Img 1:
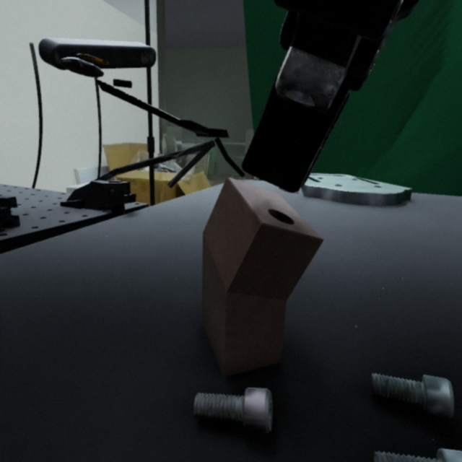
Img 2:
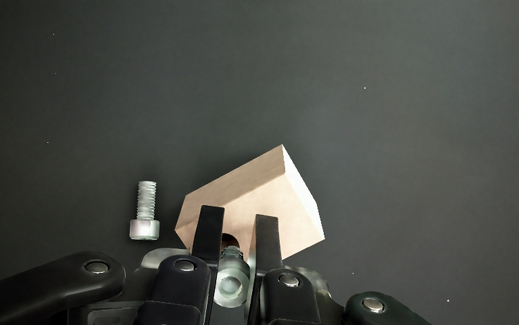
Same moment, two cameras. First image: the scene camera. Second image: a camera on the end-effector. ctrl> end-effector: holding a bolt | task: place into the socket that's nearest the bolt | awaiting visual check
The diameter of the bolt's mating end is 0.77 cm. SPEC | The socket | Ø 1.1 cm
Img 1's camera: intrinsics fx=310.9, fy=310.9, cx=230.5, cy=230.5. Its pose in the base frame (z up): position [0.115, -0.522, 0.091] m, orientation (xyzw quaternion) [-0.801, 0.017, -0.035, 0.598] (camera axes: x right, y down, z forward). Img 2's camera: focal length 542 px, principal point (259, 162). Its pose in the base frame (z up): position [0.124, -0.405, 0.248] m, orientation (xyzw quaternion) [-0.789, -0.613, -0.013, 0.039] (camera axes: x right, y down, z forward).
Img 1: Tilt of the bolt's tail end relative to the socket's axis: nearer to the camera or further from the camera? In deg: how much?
1 degree further

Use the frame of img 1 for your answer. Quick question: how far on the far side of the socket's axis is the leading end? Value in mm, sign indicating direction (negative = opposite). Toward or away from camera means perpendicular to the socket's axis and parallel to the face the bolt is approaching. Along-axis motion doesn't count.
3.1

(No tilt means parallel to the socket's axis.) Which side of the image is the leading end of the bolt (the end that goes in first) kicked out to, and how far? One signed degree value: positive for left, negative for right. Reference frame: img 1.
-11°

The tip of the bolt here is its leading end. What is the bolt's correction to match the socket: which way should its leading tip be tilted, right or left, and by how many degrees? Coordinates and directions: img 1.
Left, 11 degrees

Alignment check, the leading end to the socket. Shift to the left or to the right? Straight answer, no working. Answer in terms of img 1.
right

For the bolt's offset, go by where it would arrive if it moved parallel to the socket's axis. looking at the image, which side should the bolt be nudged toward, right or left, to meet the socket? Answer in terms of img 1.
right

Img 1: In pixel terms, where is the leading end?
(288, 190)

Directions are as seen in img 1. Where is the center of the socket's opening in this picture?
(281, 216)

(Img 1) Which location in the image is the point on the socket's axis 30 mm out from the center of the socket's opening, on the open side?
(321, 141)

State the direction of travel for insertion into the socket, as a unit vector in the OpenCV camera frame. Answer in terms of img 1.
[-0.39, 0.84, 0.38]

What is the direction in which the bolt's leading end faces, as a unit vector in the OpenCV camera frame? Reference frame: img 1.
[-0.23, 0.91, 0.33]

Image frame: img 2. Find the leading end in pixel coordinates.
(231, 257)

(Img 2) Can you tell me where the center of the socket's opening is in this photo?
(223, 247)

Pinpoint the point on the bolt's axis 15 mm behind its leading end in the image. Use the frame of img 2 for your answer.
(231, 274)

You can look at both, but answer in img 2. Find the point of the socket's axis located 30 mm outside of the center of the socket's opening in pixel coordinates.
(216, 298)

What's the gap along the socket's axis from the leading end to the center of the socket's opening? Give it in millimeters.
9.5 mm

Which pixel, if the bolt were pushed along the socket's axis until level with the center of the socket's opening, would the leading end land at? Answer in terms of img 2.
(232, 243)

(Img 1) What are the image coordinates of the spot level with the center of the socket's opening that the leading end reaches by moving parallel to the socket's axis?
(277, 212)

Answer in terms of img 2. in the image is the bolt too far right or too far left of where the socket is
too far right
